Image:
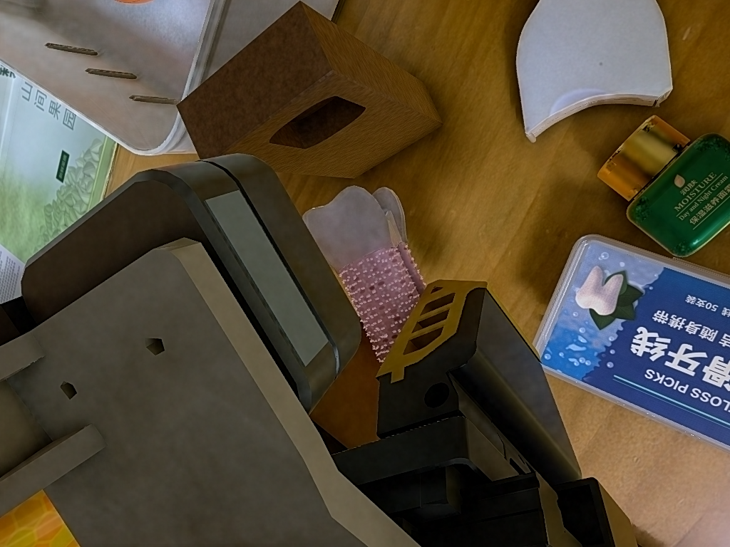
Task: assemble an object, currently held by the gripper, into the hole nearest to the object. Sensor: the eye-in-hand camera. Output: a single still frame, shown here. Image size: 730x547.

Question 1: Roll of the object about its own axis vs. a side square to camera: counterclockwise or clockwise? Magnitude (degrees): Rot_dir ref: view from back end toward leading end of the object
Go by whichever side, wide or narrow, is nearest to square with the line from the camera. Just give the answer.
23° counterclockwise
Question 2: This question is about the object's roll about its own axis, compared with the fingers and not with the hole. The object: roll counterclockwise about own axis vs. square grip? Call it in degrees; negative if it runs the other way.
-1
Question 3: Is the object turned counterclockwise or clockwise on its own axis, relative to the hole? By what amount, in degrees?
1° clockwise
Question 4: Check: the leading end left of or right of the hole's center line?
left
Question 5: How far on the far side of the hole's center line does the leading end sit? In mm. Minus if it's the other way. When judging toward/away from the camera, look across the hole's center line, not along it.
2
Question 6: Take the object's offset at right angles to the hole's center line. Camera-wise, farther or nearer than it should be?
Farther
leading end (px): (345, 198)
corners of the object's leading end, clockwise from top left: (297, 214), (352, 182), (387, 184), (339, 212)
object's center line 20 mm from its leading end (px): (369, 249)
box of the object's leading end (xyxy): [297, 182, 387, 214]
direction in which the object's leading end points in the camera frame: [-0.42, -0.91, 0.05]
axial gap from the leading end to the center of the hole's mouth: 27 mm
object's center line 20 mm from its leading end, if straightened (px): (368, 250)
